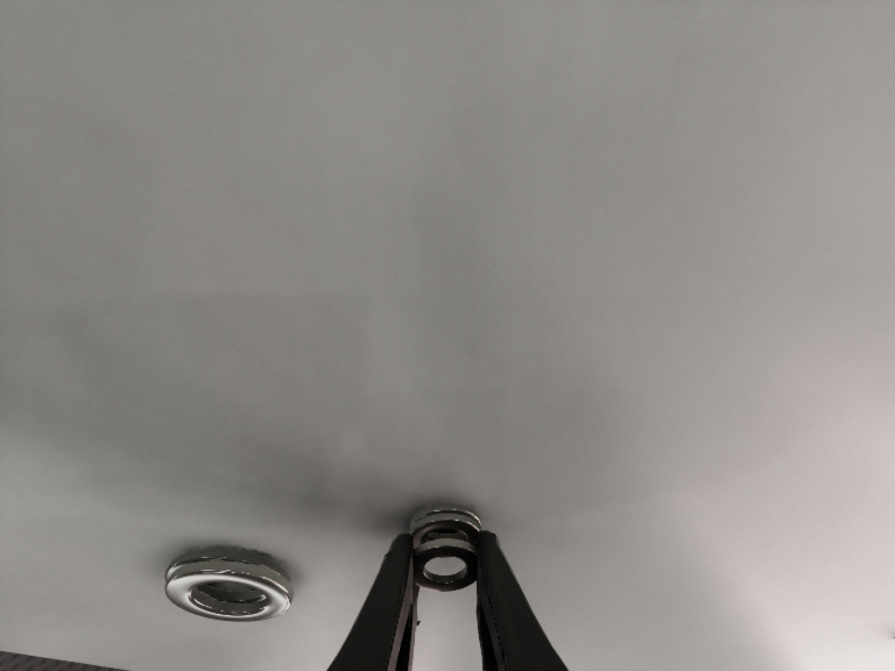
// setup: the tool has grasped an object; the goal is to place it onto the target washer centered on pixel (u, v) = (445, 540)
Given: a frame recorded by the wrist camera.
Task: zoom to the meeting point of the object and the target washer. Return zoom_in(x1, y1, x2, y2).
zoom_in(360, 450, 520, 610)
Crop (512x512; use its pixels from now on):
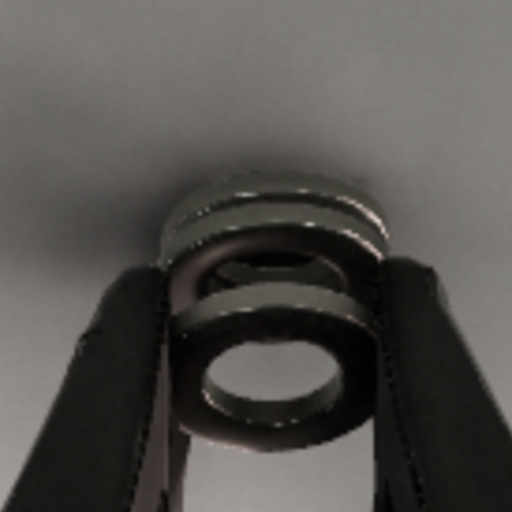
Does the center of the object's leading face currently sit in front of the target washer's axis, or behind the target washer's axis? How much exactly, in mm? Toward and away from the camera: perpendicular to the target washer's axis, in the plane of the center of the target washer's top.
behind, 1.9 mm
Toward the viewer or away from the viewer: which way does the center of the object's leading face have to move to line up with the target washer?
toward
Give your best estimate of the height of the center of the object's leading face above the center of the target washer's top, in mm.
4.4 mm
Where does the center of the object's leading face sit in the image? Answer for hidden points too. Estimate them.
x=272, y=359
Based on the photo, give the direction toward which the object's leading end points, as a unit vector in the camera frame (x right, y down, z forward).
[-0.03, -0.42, 0.90]
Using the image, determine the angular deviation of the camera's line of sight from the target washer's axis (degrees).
64 deg
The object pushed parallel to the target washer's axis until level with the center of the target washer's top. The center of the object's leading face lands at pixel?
x=271, y=301
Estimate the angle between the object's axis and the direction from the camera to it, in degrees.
59 deg
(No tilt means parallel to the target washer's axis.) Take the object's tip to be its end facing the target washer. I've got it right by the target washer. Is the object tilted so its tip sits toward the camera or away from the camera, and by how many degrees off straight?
Tip away from the camera, 7°
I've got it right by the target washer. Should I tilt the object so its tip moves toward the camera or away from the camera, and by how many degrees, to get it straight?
Tip toward the camera, 7°
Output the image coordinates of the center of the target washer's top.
x=274, y=290
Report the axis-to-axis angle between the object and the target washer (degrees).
7 deg
